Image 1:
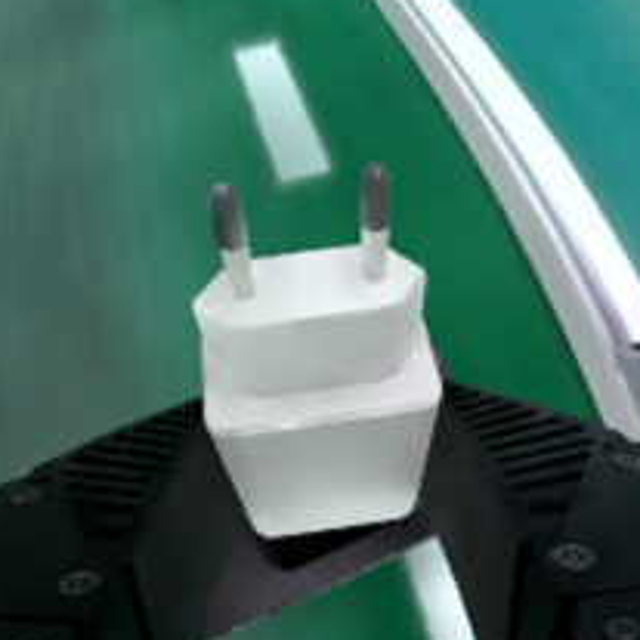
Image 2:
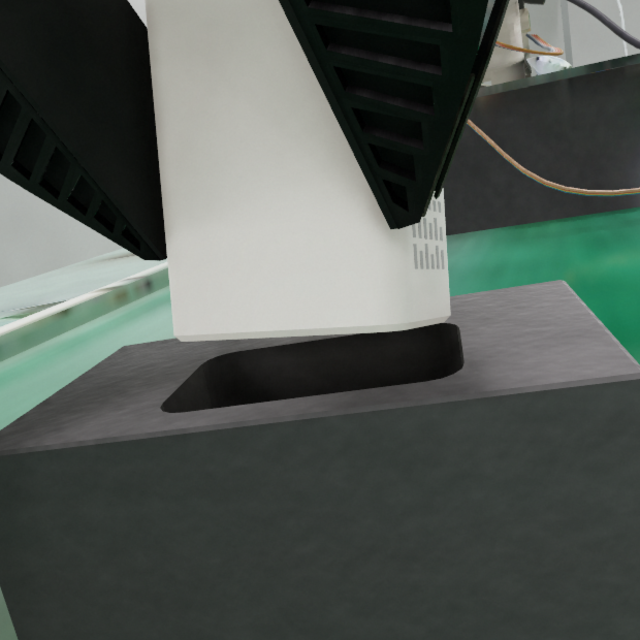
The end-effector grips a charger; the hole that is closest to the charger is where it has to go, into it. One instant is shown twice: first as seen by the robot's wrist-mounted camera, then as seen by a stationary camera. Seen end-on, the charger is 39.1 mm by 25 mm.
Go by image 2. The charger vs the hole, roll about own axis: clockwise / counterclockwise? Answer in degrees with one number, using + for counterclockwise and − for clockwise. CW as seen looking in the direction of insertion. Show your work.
Across its leading end, its midline runs from (209, 337) to (433, 326)
Matched to the hole, that would run from (193, 340) to (440, 324)
So it's rolled about 17° clockwise
Answer: -17
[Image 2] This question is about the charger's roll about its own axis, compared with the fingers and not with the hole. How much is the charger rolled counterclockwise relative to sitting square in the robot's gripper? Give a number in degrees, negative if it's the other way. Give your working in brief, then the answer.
Across its leading end, its midline runs from (209, 337) to (433, 326)
Square in the fingers, that would run from (216, 337) to (428, 327)
So it's rolled about 6° counterclockwise
Answer: +6
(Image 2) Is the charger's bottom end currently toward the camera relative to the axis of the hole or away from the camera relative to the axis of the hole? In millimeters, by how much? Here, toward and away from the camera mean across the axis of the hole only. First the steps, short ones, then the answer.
Leading end at (312, 332), hole at (316, 364)
Gap along the axis ≈ 5.1 mm
Pushed straight in, it lands at (318, 363)
Its miss has a component of 0.1 px away from the camera
Scale that way ≈ 1.71 px/mm
Offset = 0.1 / 1.71 = 0.1 mm
Answer: 0.1 mm away
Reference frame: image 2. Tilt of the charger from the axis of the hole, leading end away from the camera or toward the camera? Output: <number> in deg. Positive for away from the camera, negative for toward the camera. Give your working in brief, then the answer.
If it were straight, the charger would be seen about 77° from end-on
It's seen about 87° from end-on
Its tail end leans 87 - 77 = 10° away from the camera, so its leading end points toward the camera
Answer: -10
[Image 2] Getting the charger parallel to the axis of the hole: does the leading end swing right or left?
right
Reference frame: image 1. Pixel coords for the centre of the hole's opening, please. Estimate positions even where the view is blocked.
(329, 486)
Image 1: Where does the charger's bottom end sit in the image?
(329, 481)
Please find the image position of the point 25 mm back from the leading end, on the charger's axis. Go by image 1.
(324, 433)
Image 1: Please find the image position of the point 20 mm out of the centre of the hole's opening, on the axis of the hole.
(326, 469)
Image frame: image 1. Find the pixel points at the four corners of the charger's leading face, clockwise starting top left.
(246, 448), (397, 426), (417, 516), (255, 541)
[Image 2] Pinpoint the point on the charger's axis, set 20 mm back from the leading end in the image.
(303, 202)
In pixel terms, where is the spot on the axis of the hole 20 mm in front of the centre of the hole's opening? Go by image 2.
(292, 238)
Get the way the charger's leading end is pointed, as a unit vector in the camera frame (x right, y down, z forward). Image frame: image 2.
[0.07, 0.99, 0.07]
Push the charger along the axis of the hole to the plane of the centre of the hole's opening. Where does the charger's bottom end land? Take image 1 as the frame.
(329, 485)
